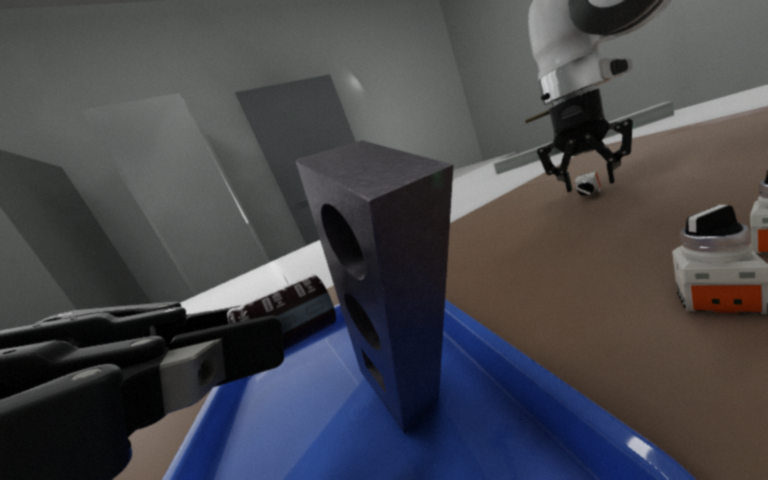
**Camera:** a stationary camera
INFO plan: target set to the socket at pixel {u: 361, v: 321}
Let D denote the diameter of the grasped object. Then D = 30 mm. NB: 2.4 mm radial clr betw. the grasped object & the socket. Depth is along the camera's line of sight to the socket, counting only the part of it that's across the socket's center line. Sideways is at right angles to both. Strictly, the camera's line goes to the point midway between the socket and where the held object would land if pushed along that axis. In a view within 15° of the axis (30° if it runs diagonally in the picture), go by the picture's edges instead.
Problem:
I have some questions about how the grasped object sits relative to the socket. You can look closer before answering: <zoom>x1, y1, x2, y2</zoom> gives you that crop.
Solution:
<zoom>240, 200, 430, 390</zoom>
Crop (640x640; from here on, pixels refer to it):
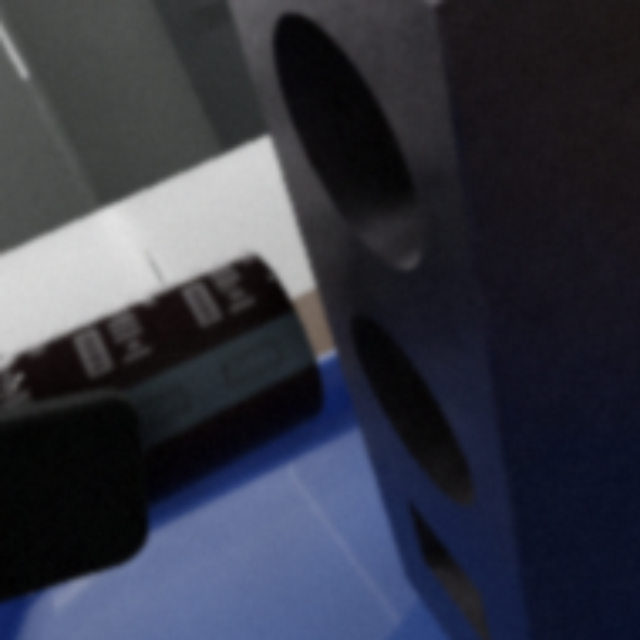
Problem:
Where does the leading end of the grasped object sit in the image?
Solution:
(285, 330)
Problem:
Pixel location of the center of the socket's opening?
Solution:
(408, 409)
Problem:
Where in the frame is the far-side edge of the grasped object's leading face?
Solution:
(272, 344)
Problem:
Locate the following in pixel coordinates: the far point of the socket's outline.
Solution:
(385, 415)
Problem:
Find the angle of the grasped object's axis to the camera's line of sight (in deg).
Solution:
78.5 degrees
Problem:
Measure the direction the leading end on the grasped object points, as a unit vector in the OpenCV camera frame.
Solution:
[0.81, -0.34, 0.48]
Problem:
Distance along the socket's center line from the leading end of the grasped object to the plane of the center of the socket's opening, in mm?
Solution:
10 mm
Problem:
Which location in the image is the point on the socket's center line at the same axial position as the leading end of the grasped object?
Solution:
(356, 444)
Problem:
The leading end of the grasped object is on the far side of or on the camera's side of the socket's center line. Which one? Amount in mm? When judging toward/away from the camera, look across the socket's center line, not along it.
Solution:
Hard to tell from this view: probably between 2 mm to the far side and 12 mm to the far side. A closer look or another angle would help.
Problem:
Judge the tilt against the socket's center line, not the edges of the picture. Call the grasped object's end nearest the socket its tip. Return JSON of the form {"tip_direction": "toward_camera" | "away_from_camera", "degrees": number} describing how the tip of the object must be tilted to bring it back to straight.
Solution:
{"tip_direction": "toward_camera", "degrees": 3.0}
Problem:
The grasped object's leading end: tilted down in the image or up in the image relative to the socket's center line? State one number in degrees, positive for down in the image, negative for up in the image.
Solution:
4.2
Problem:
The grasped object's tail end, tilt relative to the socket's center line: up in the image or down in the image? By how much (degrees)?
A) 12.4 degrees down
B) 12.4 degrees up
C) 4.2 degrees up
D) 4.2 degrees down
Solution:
C
